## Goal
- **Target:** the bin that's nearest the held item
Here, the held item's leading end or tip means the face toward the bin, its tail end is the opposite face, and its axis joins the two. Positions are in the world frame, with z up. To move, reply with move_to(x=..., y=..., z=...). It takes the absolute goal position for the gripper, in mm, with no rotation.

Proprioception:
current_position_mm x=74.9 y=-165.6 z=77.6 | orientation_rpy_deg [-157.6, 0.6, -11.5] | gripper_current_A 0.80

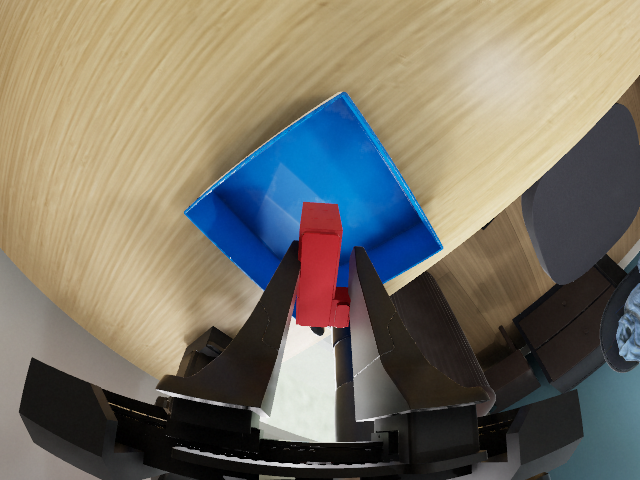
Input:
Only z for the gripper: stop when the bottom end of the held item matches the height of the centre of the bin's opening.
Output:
move_to(x=74.9, y=-165.6, z=57.9)
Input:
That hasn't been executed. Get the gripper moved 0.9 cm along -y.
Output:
move_to(x=74.9, y=-174.6, z=77.6)
